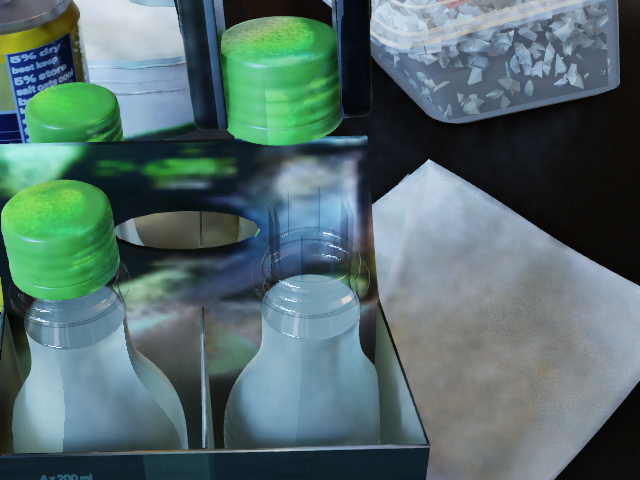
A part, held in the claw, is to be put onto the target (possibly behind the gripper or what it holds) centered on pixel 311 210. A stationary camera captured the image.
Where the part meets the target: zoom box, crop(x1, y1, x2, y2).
crop(50, 0, 440, 390)
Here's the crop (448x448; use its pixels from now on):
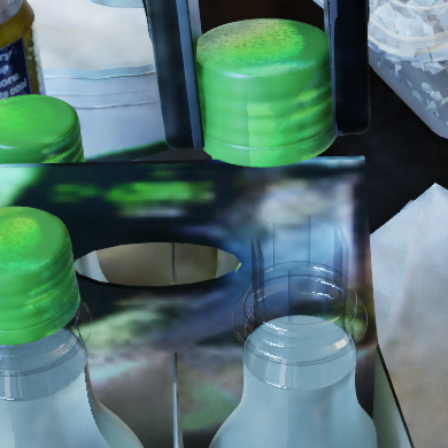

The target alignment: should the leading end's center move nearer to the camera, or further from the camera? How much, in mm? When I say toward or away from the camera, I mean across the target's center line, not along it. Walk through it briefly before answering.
Leading end at (266, 134), target at (299, 241)
Gap along the axis ≈ 31.8 mm
Pushed straight on, it lands at (269, 271)
Its miss has a component of 29.9 px nearer to the camera
Scale that way ≈ 2.96 px/mm
Offset = 29.9 / 2.96 = 10.1 mm
Answer: 10.1 mm further

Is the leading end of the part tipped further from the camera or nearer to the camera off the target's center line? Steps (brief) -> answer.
If it were straight, the part would be seen about 59° from end-on
It's seen about 63° from end-on
Its top leans 63 - 59 = 4° further from the camera, so its leading end points nearer to the camera
Answer: Nearer
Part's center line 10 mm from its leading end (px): (264, 83)
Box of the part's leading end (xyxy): [196, 103, 337, 168]
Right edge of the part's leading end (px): (337, 132)
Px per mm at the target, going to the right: 4.8
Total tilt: 4°
